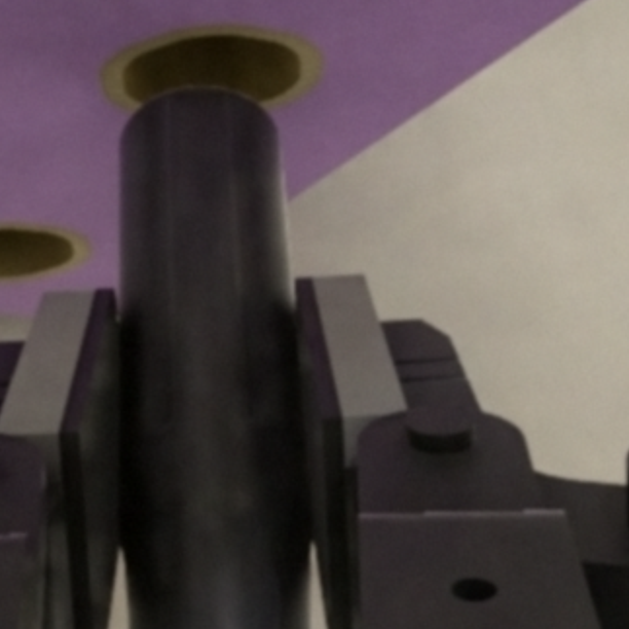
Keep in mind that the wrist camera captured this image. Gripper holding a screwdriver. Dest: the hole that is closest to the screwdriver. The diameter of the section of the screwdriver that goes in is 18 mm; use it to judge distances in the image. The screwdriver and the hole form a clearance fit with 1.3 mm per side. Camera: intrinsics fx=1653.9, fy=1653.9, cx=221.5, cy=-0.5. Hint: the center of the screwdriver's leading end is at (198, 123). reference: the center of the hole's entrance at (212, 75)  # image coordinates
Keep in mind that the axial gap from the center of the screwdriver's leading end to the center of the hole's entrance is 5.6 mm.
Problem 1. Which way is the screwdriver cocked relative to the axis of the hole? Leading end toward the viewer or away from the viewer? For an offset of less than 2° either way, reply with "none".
away
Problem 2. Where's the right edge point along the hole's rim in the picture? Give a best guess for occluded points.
(303, 68)
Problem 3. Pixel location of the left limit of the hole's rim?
(119, 83)
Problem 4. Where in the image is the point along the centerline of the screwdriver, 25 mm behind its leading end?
(207, 316)
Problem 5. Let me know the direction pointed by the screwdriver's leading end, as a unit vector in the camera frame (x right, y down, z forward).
[-0.04, -0.73, 0.69]
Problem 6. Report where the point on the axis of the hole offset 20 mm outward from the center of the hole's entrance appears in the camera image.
(225, 245)
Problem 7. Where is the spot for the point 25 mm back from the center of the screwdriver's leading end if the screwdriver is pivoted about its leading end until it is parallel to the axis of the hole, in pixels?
(215, 344)
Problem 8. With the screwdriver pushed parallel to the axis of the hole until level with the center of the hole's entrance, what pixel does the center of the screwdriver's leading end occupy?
(195, 77)
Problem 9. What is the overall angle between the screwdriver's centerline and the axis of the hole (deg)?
16
